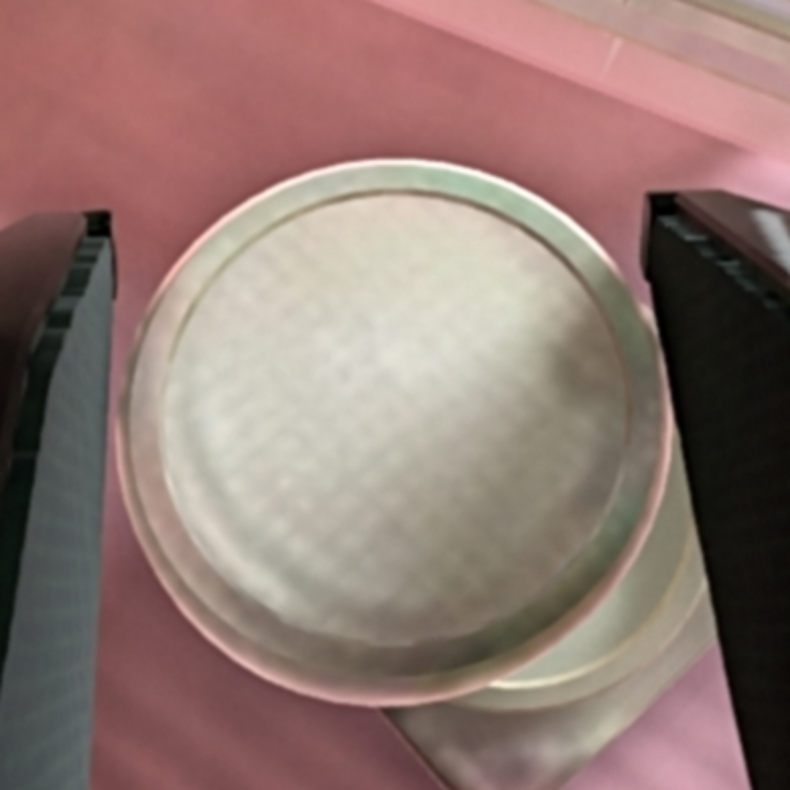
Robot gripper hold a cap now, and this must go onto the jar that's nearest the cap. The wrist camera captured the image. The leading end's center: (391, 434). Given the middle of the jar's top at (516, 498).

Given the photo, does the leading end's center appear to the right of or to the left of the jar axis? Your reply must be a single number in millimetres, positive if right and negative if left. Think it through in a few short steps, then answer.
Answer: Leading end at (391, 434), jar at (516, 498)
Gap along the axis ≈ 10.4 mm
Pushed straight on, it lands at (391, 439)
Its miss has a component of 124.5 px left
Scale that way ≈ 15.63 px/mm
Offset = 124.5 / 15.63 = 8.0 mm
So: -8.0
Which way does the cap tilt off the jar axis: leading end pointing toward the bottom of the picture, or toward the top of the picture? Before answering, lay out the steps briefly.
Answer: Leading end at (391, 434)
10 mm back along its center line: (402, 385)
If it were straight, that would be at (391, 427)
The difference has a component of 42.5 px toward the top of the picture
At about 19.25 px/mm, that's 42.5 / 19.25 = 2.2 mm
Its back end leans asin(2.2 / 10) = 13° that way, so its leading end points toward the bottom of the picture
So: down
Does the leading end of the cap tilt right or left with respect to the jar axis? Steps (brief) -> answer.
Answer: Leading end at (391, 434)
10 mm back along its center line: (402, 385)
If it were straight, that would be at (391, 427)
The difference has a component of 11.7 px right
At about 18.62 px/mm, that's 11.7 / 18.62 = 0.6 mm
Its back end leans asin(0.6 / 10) = 3° that way, so its leading end points left
So: left
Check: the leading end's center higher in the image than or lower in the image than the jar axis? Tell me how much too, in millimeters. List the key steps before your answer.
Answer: Leading end at (391, 434), jar at (516, 498)
Gap along the axis ≈ 10.4 mm
Pushed straight on, it lands at (391, 439)
Its miss has a component of 59.5 px toward the top of the picture
Scale that way ≈ 16.32 px/mm
Offset = 59.5 / 16.32 = 3.6 mm
So: 3.6 mm higher
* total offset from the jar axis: 8.8 mm
